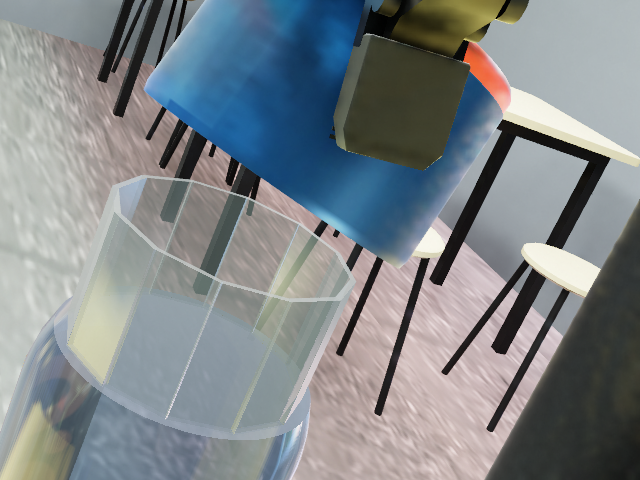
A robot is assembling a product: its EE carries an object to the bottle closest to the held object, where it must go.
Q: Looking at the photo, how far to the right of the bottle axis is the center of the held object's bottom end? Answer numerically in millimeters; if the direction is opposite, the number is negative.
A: 2.8
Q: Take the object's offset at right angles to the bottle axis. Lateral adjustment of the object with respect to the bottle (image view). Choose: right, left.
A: Left
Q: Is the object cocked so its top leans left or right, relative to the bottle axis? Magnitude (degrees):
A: Right, 12°
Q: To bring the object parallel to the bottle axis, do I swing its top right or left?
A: Left
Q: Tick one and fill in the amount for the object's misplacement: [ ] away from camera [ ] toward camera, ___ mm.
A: Toward camera, 9.5 mm
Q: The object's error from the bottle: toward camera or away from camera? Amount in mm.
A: Toward camera, 9.5 mm.
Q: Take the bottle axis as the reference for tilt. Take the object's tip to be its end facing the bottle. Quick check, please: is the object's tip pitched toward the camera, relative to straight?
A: Yes
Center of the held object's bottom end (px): (273, 179)
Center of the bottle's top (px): (236, 234)
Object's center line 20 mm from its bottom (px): (330, 98)
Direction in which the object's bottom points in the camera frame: [-0.57, 0.82, 0.06]
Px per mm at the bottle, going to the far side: 1.5
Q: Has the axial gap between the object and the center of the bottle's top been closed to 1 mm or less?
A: No
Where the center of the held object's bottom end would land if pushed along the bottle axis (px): (243, 253)
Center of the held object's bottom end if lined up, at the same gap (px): (265, 163)
